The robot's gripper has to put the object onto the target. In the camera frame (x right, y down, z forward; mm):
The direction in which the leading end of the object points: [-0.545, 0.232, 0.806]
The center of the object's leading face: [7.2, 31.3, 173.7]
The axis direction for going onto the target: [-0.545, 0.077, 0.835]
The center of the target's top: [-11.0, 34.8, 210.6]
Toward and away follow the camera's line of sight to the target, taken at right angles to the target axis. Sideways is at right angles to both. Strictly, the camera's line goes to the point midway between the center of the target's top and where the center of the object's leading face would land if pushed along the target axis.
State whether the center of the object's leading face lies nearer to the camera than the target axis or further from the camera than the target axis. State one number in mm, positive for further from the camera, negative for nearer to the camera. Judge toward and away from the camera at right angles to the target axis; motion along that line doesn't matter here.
-4.9

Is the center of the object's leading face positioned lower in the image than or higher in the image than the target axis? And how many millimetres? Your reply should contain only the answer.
Lower, 0.5 mm

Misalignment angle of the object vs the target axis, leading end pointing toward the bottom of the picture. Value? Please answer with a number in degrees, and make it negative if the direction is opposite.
+9
